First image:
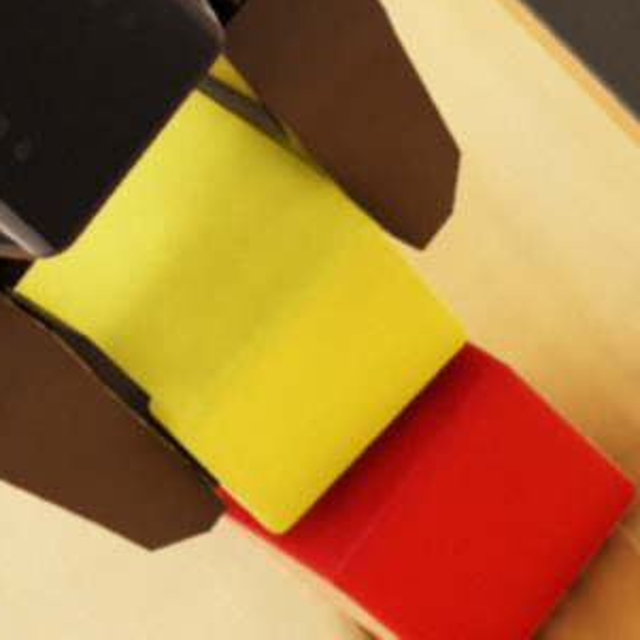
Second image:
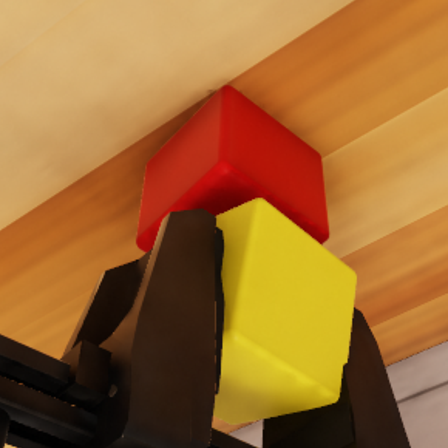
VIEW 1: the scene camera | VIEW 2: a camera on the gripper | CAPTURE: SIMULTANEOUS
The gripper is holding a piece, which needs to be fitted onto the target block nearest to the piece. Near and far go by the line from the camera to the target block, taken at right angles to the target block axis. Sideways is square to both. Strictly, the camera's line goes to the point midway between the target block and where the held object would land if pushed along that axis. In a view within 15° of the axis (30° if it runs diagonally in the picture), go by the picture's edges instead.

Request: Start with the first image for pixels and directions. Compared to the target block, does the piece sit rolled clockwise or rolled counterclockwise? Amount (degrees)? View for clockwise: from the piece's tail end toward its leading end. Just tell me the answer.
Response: 6° clockwise
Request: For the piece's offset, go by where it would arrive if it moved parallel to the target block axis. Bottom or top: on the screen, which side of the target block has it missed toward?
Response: top
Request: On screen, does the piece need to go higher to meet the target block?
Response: No
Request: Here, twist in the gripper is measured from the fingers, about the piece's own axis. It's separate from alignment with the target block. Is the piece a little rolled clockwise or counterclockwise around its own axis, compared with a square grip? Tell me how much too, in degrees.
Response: 6° clockwise
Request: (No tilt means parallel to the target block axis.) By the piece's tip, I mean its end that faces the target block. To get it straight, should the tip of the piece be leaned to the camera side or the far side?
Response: Lean it 15° to the camera side.
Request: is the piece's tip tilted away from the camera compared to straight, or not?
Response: yes
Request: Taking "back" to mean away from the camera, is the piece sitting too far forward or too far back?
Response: too far back
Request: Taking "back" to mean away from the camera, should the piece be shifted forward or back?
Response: forward
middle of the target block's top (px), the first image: [340, 421]
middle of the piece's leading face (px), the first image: [292, 362]
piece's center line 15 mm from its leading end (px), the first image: [240, 306]
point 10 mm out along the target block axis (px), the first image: [289, 375]
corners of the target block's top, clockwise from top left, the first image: [344, 265], [505, 361], [335, 584], [179, 480]
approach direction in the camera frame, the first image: [0.56, 0.52, 0.65]
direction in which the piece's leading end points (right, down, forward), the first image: [0.37, 0.42, 0.83]
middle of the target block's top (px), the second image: [232, 244]
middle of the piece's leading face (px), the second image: [256, 255]
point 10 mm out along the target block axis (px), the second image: [232, 279]
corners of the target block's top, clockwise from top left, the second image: [132, 248], [223, 164], [333, 240], [240, 310]
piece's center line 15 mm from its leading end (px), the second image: [245, 320]
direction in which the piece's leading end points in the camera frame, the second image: [0.13, -0.88, 0.46]
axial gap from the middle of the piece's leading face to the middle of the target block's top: 6.1 mm
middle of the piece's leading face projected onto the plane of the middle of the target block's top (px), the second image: [256, 235]
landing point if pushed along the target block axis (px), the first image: [322, 390]
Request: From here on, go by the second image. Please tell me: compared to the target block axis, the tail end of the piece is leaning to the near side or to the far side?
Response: far side
